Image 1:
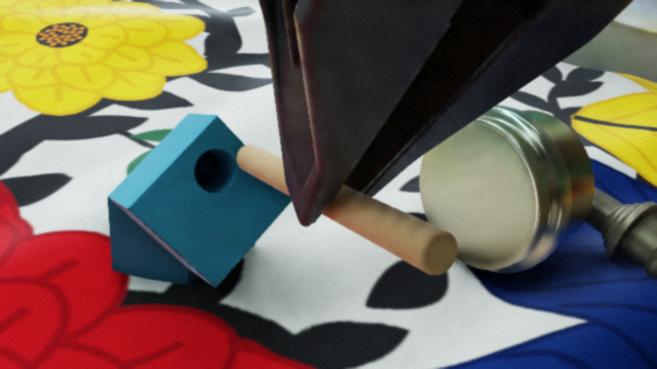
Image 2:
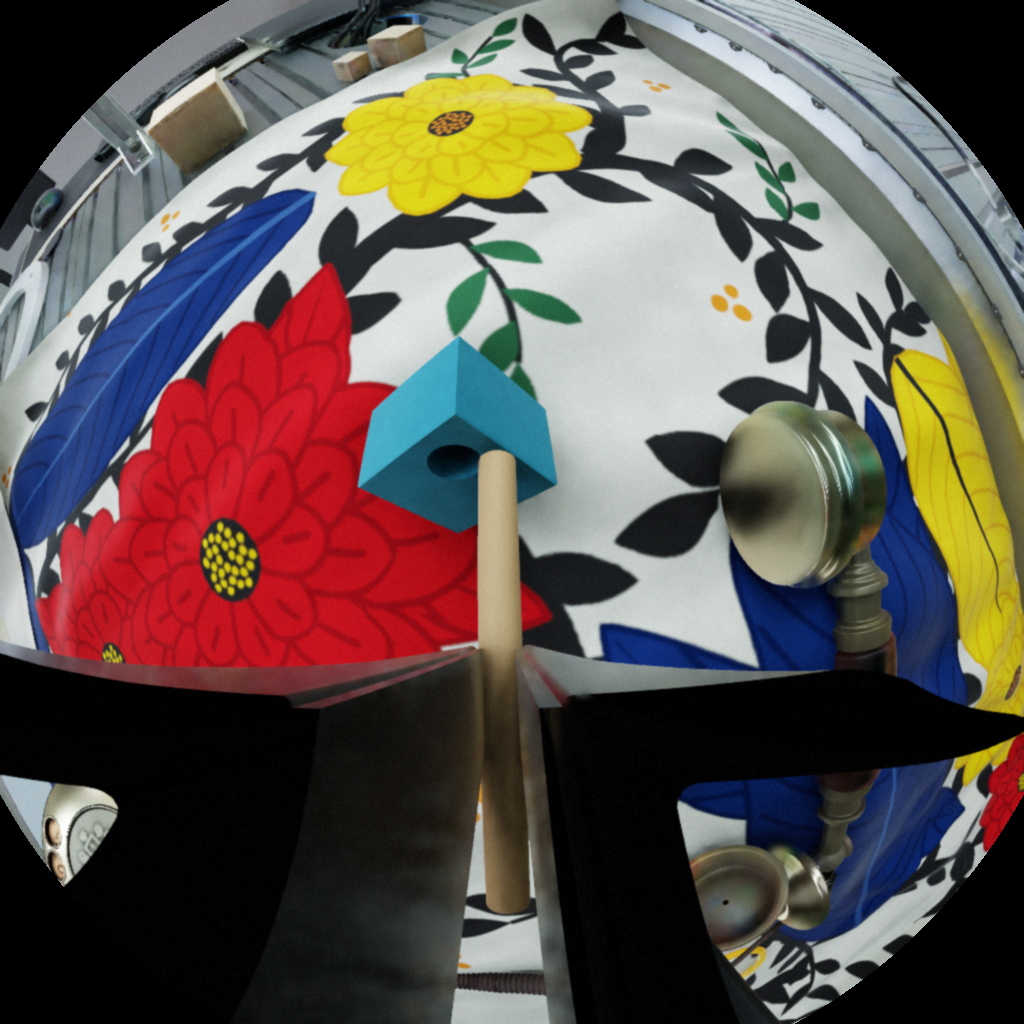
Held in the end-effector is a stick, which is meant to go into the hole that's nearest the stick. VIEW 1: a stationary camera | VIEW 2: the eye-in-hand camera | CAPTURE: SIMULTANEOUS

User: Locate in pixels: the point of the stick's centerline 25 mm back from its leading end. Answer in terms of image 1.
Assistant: (284, 175)

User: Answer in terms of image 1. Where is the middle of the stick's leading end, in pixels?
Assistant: (249, 157)

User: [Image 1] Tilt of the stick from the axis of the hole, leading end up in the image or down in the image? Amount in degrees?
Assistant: 6° up

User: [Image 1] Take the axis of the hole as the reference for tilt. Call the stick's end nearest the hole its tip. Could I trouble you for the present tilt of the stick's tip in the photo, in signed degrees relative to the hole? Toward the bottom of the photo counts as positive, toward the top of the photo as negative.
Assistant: -6°

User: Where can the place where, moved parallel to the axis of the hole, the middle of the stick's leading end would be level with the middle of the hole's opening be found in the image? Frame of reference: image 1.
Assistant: (246, 156)

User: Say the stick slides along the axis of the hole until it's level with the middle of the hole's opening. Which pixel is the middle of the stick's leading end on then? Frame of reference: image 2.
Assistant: (496, 452)

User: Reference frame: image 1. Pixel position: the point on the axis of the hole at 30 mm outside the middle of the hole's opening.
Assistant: (258, 182)

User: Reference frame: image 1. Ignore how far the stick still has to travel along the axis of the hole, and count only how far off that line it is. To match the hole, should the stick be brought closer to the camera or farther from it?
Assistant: Closer

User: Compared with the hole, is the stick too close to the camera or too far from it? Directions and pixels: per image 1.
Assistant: Too far

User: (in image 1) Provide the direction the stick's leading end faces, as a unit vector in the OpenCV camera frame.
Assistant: [-0.46, -0.21, 0.86]

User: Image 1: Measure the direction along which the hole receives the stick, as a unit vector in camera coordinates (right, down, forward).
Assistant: [-0.49, -0.11, 0.87]

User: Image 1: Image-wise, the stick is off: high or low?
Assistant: High

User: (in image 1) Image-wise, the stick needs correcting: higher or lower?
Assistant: Lower

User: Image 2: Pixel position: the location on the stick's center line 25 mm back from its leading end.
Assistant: (498, 574)

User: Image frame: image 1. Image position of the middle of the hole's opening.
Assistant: (215, 171)

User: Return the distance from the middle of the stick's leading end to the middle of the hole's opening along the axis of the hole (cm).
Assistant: 0.19

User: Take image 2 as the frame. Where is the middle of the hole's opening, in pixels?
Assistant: (454, 463)

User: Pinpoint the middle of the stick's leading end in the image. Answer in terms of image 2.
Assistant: (497, 458)
